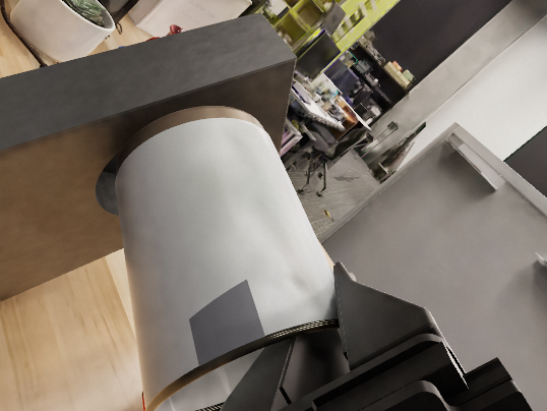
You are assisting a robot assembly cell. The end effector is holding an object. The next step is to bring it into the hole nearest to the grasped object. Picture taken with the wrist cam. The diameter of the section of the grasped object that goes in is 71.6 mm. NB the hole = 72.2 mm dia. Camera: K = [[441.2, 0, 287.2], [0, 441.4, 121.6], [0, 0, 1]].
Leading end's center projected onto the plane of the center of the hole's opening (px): [186, 141]
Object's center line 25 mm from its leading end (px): [207, 199]

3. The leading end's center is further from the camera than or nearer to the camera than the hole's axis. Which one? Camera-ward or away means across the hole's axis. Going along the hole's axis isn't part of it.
Nearer

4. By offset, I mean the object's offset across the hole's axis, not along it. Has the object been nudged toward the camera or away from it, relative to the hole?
Toward it
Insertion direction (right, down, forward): [-0.51, -0.70, 0.51]

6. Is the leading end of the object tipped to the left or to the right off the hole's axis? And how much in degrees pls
9° right

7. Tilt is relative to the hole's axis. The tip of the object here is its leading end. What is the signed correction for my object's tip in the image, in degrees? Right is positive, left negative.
-9°
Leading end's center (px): [194, 155]

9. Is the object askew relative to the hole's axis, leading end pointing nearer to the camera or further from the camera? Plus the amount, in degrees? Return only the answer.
4° further

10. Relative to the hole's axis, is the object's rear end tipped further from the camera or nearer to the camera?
Nearer
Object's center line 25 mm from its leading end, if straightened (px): [216, 197]
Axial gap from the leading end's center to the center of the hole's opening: 9 mm
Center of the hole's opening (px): [171, 171]
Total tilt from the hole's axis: 10°
